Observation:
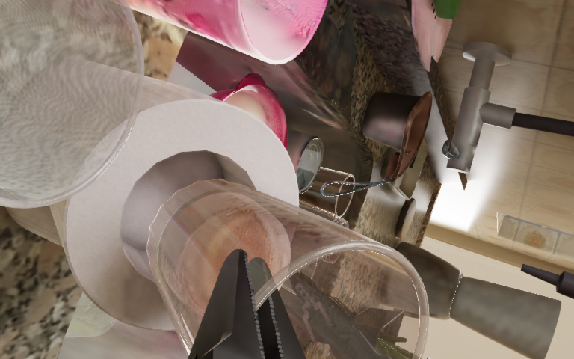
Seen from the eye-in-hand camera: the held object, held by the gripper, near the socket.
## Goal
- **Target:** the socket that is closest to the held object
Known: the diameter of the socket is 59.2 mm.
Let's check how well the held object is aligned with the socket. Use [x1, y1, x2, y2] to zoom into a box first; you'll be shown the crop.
[0, 9, 350, 359]
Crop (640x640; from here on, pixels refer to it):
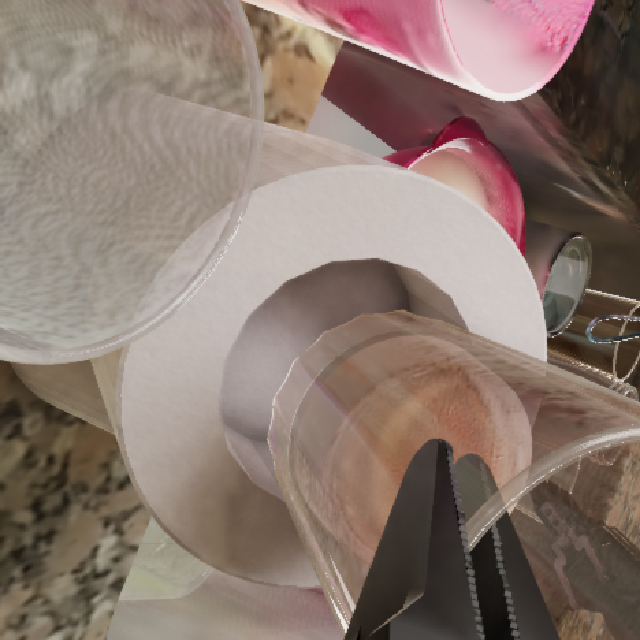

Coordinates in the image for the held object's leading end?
(378, 417)

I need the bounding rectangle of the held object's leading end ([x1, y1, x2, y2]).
[265, 310, 480, 521]

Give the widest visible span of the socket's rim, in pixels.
268

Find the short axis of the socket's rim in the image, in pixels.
235

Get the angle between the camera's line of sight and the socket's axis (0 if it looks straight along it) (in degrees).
28

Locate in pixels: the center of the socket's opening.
(354, 388)

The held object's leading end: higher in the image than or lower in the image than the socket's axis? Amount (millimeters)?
6 mm lower

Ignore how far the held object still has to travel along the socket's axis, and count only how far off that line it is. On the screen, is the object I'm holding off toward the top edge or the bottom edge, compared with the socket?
bottom

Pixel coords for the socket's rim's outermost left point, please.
(218, 413)

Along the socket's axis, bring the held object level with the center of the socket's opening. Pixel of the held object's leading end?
(370, 409)

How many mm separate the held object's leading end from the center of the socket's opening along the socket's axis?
5 mm

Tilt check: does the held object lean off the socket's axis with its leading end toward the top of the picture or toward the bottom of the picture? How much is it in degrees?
0 degrees

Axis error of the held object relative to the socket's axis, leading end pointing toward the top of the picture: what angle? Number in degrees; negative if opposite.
0

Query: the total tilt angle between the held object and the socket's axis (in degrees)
1
